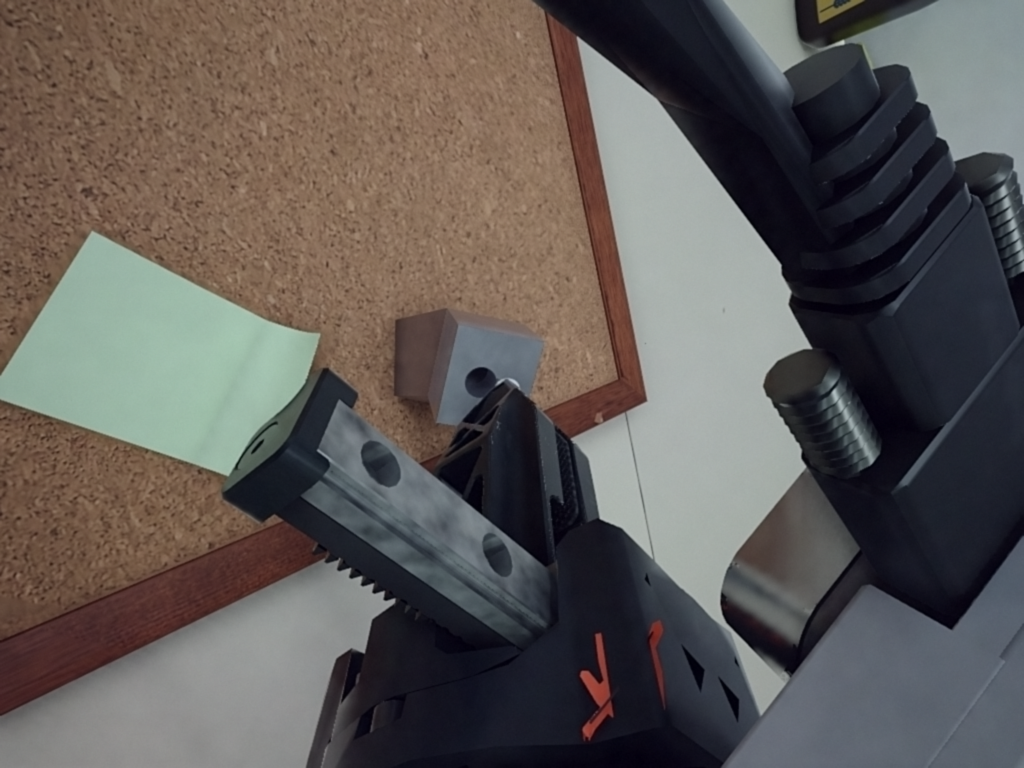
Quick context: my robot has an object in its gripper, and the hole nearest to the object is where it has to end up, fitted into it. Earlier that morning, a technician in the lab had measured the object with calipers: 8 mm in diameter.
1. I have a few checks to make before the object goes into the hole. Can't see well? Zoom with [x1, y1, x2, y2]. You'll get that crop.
[430, 320, 550, 440]
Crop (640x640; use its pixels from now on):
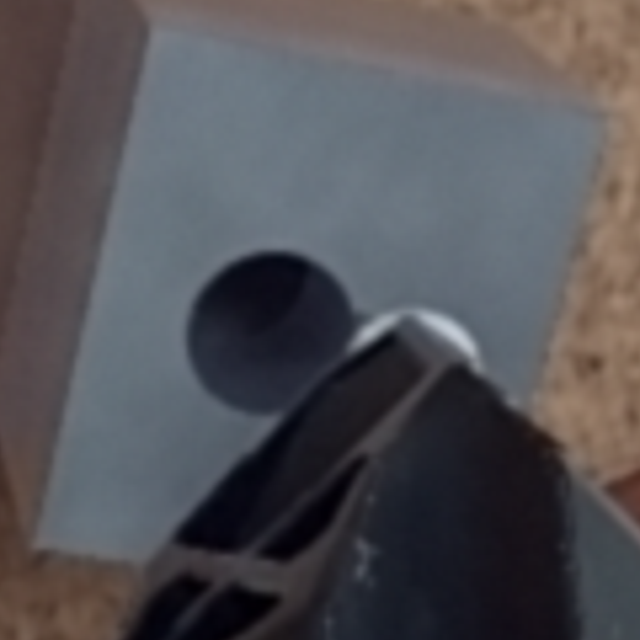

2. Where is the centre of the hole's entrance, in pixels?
(270, 333)

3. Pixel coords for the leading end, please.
(356, 309)

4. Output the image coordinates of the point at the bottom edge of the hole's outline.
(272, 415)

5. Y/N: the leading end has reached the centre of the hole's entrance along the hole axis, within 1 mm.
yes

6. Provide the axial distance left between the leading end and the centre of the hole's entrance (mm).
0.0 mm

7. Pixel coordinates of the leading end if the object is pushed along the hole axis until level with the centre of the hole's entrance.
(355, 309)

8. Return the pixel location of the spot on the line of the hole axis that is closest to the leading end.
(270, 333)

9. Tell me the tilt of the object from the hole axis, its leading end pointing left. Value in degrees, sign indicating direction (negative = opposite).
2

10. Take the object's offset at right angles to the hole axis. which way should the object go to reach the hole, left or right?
left

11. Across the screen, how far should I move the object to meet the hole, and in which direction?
5.0 mm to the left

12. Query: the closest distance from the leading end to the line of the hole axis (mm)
5.2 mm
